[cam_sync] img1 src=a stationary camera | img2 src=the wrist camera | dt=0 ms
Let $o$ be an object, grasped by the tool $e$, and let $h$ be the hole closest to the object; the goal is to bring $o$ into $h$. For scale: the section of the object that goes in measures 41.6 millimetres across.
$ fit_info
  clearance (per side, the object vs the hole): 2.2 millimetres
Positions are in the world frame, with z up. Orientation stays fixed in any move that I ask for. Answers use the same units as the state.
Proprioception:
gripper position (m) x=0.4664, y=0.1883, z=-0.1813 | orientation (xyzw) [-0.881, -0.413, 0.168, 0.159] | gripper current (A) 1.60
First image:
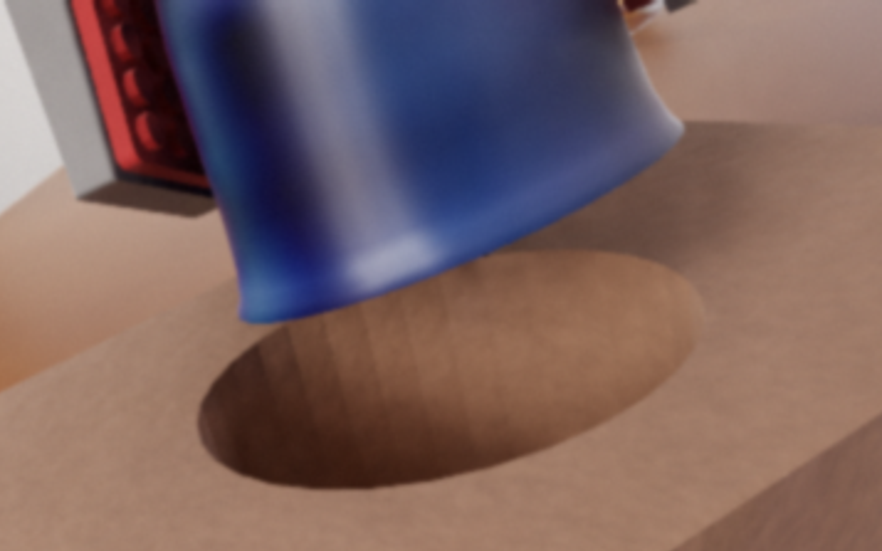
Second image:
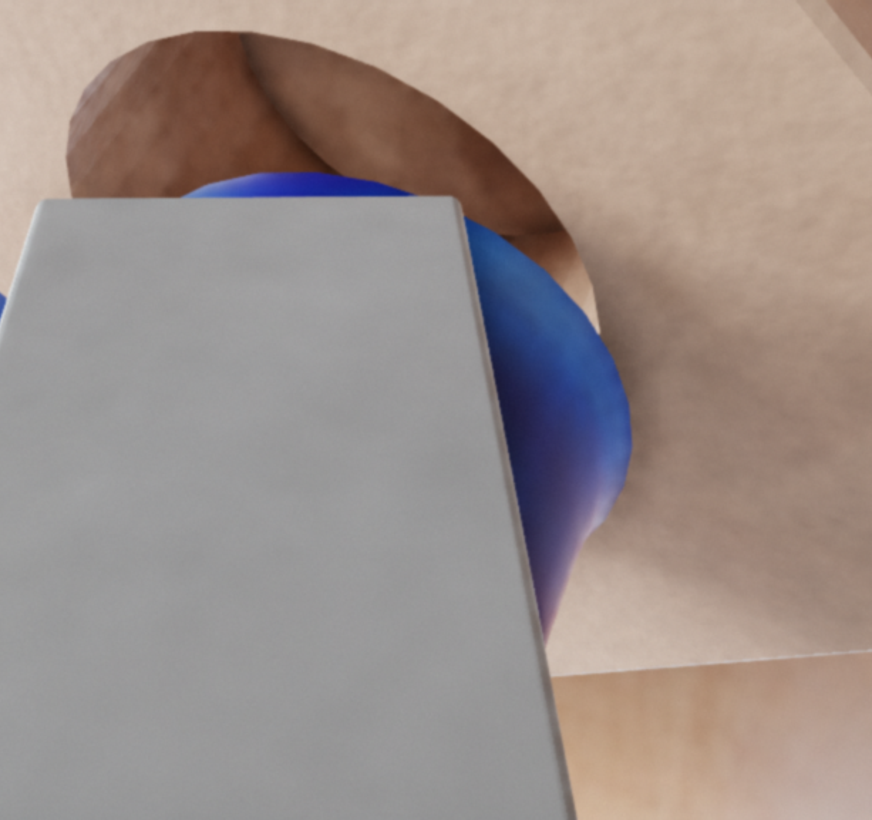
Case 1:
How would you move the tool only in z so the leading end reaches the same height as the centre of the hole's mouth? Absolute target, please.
x=0.4664, y=0.1883, z=-0.1911
